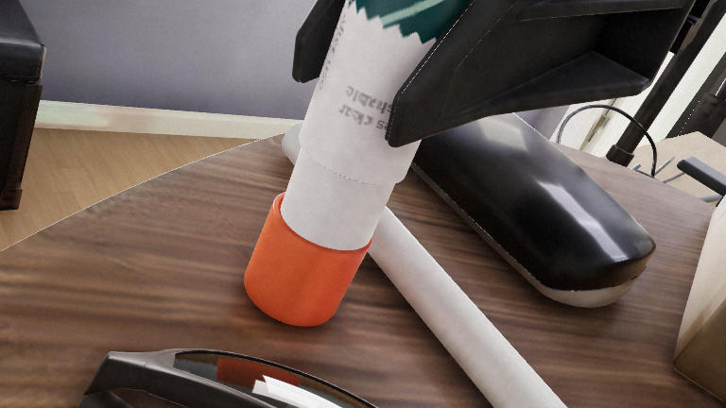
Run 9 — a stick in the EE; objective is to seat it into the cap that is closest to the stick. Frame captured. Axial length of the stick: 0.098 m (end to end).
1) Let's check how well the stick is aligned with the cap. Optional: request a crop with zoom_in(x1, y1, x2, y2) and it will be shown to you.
zoom_in(200, 0, 540, 340)
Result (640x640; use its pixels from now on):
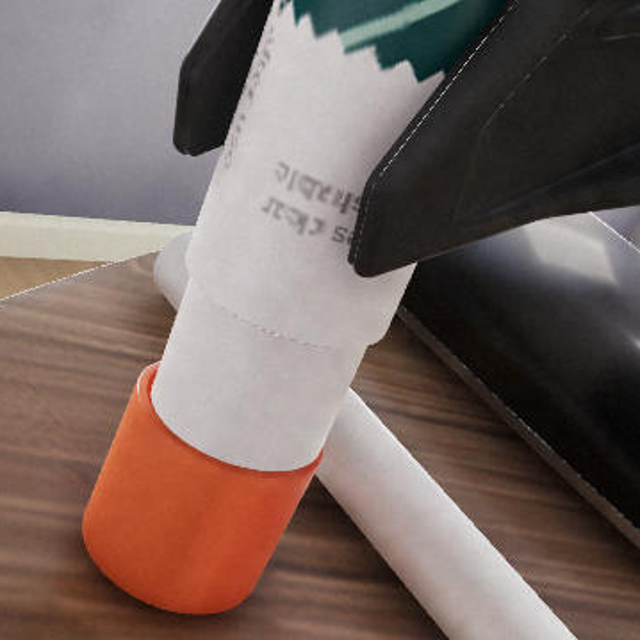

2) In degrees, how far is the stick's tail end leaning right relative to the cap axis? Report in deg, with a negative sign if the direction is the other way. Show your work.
Bottom at (237, 415)
50 mm back along its center line: (380, 56)
If it were straight, that would be at (400, 65)
The difference has a component of 22.4 px left
At about 8.89 px/mm, that's 22.4 / 8.89 = 2.5 mm
Its tail end leans asin(2.5 / 50) = 3° that way, so its bottom points right
=> -3

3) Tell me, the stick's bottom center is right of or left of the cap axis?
right

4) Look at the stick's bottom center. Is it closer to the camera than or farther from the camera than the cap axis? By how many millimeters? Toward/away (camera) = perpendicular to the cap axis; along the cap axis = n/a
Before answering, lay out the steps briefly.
Bottom at (237, 415), cap at (232, 414)
Gap along the axis ≈ 1.6 mm
Pushed straight in, it lands at (233, 425)
Its miss has a component of 9.7 px closer to the camera
Scale that way ≈ 3.72 px/mm
Offset = 9.7 / 3.72 = 2.6 mm
=> 2.6 mm closer

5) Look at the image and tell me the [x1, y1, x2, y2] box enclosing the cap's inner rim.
[146, 362, 314, 471]

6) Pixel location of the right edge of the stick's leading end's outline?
(321, 449)

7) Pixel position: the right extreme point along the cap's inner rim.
(315, 452)

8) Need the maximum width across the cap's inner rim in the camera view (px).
180

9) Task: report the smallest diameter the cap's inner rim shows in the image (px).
88

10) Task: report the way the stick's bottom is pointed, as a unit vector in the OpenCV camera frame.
[-0.34, 0.82, 0.46]
